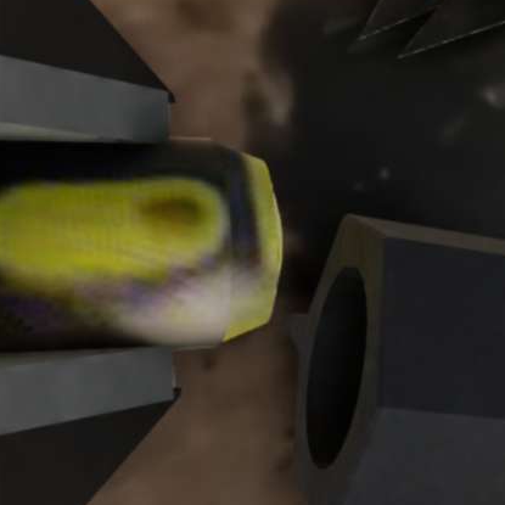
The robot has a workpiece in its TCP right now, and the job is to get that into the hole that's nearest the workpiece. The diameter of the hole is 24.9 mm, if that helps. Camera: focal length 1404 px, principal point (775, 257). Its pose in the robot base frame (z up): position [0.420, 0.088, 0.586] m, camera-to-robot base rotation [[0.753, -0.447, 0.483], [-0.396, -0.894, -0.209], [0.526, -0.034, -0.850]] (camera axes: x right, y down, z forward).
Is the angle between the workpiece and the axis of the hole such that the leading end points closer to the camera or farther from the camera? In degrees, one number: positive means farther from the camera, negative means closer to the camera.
-2
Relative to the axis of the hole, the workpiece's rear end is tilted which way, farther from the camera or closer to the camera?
Farther
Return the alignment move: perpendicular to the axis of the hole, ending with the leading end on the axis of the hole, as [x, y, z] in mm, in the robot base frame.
[-7.8, -11.1, -4.2]
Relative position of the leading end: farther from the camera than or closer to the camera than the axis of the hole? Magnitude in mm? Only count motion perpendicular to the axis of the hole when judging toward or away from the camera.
Closer, 3.7 mm
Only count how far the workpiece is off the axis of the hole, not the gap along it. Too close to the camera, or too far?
Too close.
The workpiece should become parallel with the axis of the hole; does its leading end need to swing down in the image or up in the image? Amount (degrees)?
Down, 10 deg
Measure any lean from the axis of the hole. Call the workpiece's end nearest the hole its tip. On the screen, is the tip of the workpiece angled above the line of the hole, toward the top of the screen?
Yes
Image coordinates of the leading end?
(276, 241)
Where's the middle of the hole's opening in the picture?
(335, 365)
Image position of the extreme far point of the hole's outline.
(310, 359)
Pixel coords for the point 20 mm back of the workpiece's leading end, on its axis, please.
(84, 245)
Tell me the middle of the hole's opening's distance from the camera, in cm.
17.9 cm
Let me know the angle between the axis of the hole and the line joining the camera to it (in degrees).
76 deg
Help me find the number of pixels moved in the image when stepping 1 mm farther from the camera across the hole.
2.2
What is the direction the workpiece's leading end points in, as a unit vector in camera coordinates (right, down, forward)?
[0.87, -0.03, 0.49]
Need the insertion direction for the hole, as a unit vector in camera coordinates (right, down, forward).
[0.84, 0.15, 0.52]
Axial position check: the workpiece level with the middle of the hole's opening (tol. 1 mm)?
No
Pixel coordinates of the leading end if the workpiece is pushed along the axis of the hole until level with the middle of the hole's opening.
(360, 254)
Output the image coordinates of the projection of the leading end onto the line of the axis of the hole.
(251, 356)
